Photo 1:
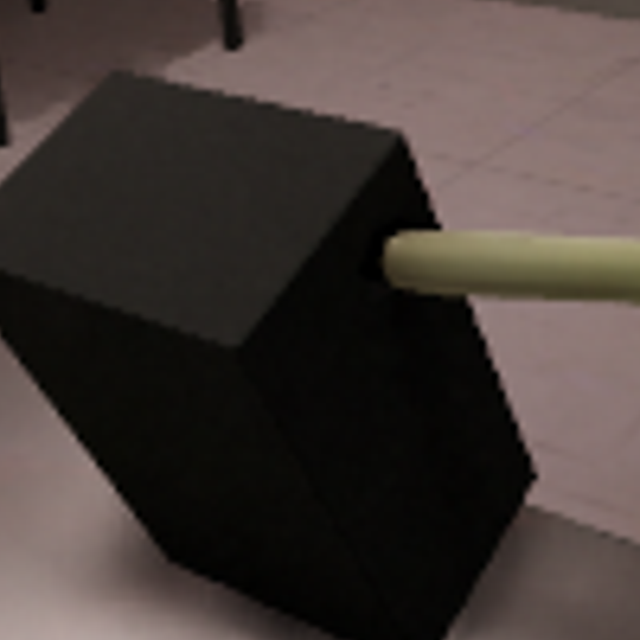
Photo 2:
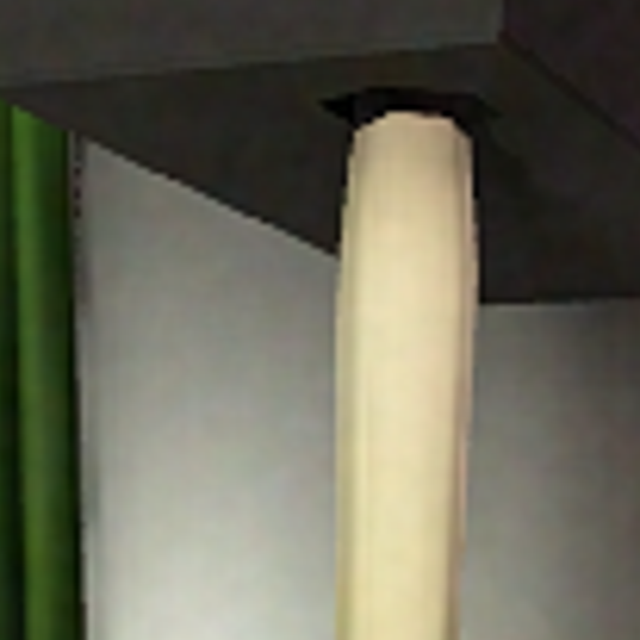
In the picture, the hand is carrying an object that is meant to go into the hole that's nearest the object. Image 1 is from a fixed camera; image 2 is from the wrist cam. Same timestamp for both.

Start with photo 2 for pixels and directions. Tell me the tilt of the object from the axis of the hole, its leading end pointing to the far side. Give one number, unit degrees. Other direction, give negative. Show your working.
If it were straight, the object would be seen about 75° from end-on
It's seen about 64° from end-on
Its back end leans 75 - 64 = 11° to the near side, so its leading end points to the far side
So: 11

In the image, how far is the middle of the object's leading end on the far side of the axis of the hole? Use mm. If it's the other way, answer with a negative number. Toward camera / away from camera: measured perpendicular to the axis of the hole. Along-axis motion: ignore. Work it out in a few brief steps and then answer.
Photo 2: leading end at [412, 114], hole at [412, 110]
Photo 1: leading end at [389, 258], hole at [387, 259]
Let g be the gap along the axis, d the offset away from photo 2's camera, and s the offset to the right in photo 2
s ≈ 0.0 mm
In photo 2 it looks 0.2 mm out along the axis: 0.97 g + 0.26 d = 0.2
In photo 1 it looks -0.1 mm across the axis (down is positive): 0.85 d - 0.52 s = -0.1
Solving: g = 0.2 mm, d = -0.1 mm
So: -0.1

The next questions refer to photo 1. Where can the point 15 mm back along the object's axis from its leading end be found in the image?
[511, 265]

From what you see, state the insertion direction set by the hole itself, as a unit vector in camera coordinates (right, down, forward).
[-0.85, -0.17, 0.50]

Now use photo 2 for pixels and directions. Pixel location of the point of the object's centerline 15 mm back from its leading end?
[404, 391]

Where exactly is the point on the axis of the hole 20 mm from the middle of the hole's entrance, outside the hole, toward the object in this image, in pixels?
[397, 495]

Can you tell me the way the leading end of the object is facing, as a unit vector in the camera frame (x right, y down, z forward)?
[0.03, -0.99, 0.17]

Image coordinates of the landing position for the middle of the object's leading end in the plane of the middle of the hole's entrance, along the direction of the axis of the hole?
[412, 110]

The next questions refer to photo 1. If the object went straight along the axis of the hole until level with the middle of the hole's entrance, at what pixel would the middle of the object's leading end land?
[388, 258]
